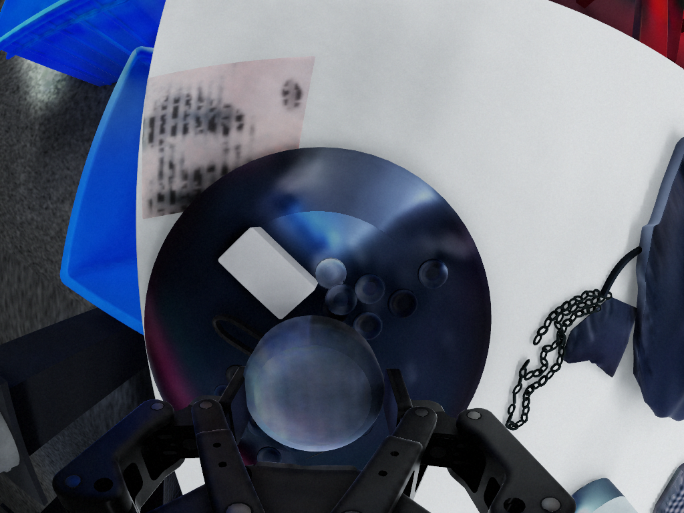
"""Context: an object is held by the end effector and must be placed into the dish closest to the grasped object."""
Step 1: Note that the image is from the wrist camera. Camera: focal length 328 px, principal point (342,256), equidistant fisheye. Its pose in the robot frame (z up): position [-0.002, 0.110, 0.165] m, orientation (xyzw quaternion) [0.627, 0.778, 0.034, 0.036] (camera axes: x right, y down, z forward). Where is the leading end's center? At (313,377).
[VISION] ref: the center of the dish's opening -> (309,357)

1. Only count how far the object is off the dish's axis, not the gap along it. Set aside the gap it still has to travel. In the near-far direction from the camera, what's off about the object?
It's too near the camera.

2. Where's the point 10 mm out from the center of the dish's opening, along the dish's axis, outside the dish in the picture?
(307,363)

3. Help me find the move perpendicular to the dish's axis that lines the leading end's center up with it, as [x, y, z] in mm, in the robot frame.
[7.6, -5.0, 0.0]

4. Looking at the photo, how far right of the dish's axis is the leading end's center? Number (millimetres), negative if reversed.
5

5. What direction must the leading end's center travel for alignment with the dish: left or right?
Left

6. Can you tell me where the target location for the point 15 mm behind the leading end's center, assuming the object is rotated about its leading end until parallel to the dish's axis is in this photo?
(310,391)

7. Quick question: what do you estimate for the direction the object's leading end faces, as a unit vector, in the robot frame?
[0.03, -0.02, -1.00]

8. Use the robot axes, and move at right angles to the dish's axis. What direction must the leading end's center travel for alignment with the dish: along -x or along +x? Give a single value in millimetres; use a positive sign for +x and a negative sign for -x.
8

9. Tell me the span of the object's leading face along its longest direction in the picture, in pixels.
128

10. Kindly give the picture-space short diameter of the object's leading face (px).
113

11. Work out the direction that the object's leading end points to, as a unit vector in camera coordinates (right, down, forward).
[-0.02, -0.07, 1.00]

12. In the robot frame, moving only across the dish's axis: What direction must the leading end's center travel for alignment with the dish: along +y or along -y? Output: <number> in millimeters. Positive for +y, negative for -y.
-5

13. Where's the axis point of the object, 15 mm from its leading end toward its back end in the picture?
(311,390)

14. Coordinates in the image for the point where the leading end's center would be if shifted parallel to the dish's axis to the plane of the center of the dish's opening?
(319,348)

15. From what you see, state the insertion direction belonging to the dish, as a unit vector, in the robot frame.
[0.00, 0.00, -1.00]
